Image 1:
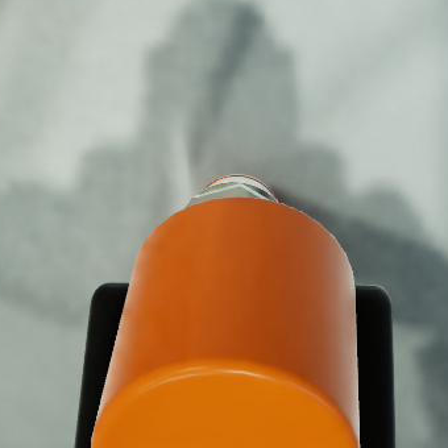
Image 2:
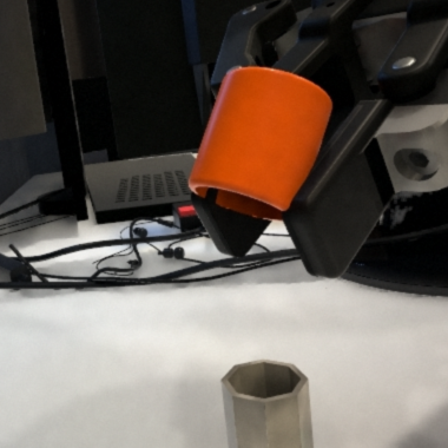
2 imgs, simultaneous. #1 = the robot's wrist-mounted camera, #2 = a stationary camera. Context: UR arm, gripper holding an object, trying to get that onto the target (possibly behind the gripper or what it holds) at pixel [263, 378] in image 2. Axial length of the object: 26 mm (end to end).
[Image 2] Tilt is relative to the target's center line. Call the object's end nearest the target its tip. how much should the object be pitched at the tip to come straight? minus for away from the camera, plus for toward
-24.0°

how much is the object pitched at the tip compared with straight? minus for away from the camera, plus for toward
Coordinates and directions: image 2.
+24.0°

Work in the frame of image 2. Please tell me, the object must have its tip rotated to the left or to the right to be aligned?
To the right.

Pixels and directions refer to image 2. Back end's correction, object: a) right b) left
b

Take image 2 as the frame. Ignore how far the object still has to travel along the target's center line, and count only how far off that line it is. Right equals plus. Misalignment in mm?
-1 mm

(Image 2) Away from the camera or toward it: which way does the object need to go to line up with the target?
toward

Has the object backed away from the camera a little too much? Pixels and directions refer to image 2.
Yes
